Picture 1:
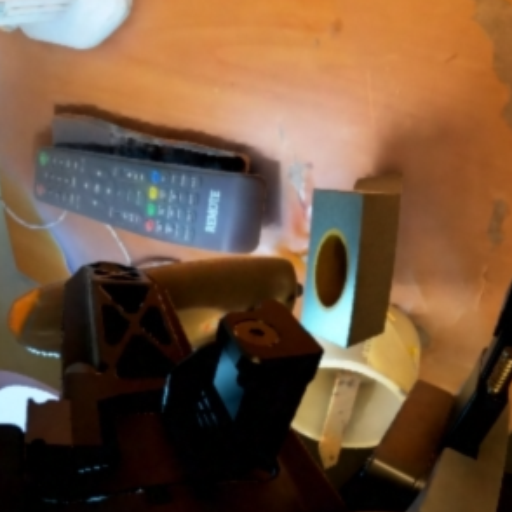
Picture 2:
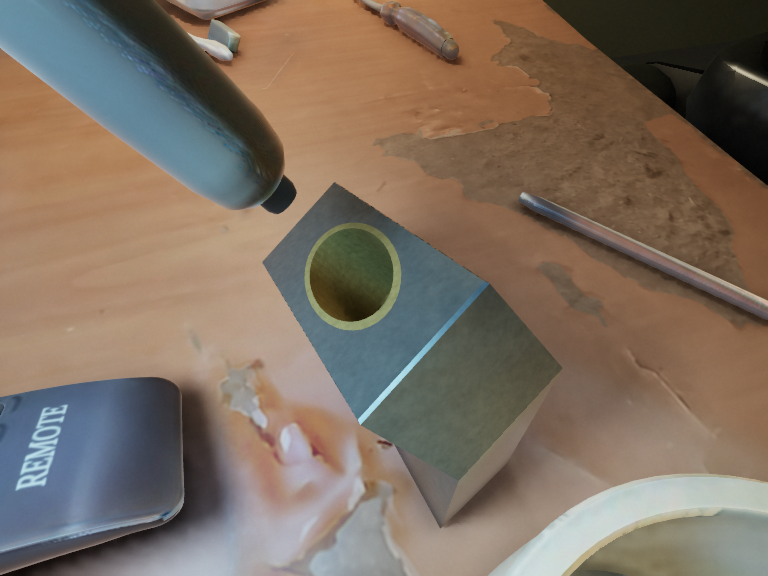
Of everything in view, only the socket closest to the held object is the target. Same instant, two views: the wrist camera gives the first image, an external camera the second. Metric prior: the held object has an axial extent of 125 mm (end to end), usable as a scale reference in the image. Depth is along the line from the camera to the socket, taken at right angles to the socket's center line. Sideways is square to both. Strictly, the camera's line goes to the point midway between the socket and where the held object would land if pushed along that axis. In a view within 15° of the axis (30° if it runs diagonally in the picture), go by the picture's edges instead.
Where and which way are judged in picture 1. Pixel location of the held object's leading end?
(298, 289)
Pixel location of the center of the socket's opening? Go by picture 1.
(330, 271)
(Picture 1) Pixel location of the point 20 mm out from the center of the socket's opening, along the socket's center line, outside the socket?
(303, 276)
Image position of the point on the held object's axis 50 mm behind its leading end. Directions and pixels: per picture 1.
(206, 304)
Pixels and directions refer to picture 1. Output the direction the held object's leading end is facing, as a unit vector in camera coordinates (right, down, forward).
[0.86, 0.02, 0.51]
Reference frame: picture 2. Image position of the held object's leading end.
(285, 201)
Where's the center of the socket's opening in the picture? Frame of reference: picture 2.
(347, 270)
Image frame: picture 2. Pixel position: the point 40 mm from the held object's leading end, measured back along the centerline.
(87, 27)
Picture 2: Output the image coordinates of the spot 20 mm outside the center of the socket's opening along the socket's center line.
(286, 218)
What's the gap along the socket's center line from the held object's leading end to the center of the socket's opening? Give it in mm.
25 mm
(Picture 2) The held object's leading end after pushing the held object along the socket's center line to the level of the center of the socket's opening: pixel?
(363, 270)
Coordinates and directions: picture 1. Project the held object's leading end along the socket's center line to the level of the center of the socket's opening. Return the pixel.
(333, 282)
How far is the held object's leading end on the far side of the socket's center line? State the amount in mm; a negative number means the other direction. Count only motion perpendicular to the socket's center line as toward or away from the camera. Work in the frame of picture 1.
-1
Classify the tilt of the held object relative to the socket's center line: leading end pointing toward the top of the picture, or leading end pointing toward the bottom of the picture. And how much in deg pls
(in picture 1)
0°
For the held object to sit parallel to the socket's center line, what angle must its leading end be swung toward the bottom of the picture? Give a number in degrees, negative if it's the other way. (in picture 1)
0
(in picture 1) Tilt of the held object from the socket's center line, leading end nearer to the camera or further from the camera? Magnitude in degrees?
0°
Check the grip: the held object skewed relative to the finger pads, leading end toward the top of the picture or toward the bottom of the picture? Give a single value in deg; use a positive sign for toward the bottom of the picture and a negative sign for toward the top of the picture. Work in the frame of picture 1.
-1
